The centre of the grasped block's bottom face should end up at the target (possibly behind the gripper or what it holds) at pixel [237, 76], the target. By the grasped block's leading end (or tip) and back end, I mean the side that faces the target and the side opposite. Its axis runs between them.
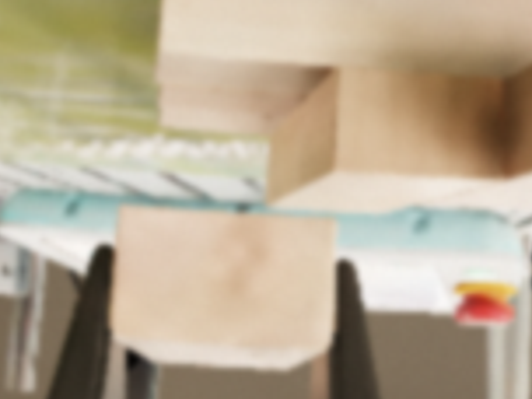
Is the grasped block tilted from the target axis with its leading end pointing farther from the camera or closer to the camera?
farther
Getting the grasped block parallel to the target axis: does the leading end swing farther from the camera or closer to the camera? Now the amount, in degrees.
6.6 degrees closer
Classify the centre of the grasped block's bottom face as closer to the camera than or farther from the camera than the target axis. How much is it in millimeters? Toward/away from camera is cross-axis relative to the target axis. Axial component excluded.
Hard to tell from this view: somewhere between 3 mm closer and 9 mm farther. A closer look or another angle would help.
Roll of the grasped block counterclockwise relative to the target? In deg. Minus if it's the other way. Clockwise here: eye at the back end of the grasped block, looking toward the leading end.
+5.3
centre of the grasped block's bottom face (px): (225, 256)
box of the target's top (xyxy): [151, 51, 336, 97]
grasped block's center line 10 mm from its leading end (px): (221, 325)
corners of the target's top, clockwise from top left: (155, 51), (336, 67), (306, 97), (151, 83)
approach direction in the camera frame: [0.06, -0.95, 0.32]
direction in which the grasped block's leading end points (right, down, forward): [0.05, -0.90, 0.42]
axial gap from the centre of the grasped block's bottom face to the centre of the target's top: 27 mm
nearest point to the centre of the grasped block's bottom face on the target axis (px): (225, 256)
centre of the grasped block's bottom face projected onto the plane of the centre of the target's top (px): (237, 75)
